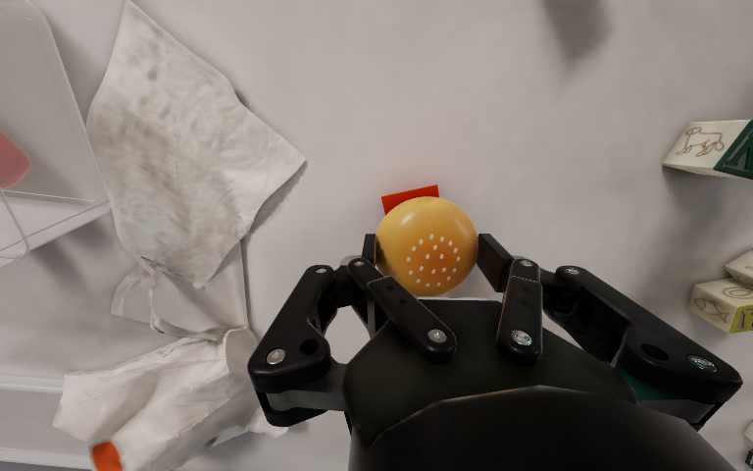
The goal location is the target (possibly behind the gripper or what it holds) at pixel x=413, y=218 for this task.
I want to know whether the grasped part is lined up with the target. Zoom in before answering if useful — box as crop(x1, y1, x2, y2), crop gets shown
crop(350, 180, 510, 340)
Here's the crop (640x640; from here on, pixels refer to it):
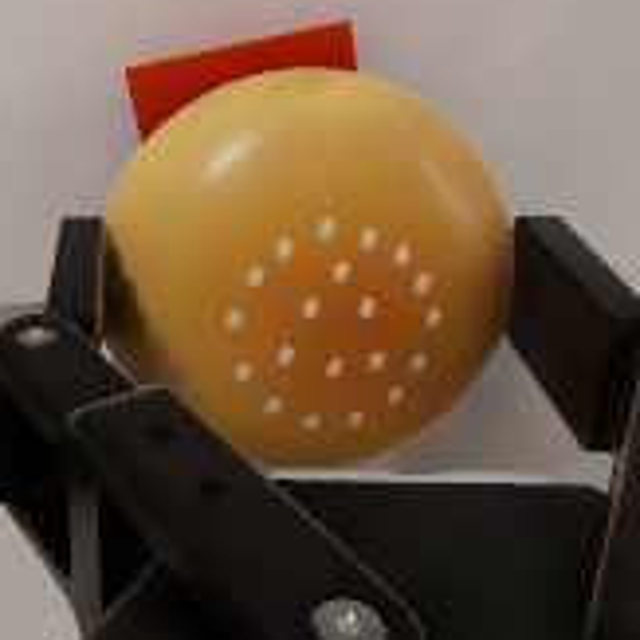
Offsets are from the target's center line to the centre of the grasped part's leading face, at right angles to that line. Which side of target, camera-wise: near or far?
Far.
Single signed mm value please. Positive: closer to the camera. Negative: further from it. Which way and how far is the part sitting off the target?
-21.6
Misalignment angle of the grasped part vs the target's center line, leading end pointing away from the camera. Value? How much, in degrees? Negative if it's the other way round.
7.2
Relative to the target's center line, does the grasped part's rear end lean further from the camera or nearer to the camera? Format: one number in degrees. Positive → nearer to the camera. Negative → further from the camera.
7.2
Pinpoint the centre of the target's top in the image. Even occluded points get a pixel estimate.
[256, 154]
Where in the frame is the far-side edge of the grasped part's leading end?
[356, 452]
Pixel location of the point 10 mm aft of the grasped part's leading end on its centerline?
[310, 294]
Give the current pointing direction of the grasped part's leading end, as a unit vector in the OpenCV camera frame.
[0.02, -0.26, 0.97]
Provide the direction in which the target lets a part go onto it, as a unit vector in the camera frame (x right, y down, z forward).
[0.05, -0.39, 0.92]
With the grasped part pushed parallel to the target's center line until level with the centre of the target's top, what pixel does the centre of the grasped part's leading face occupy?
[293, 257]
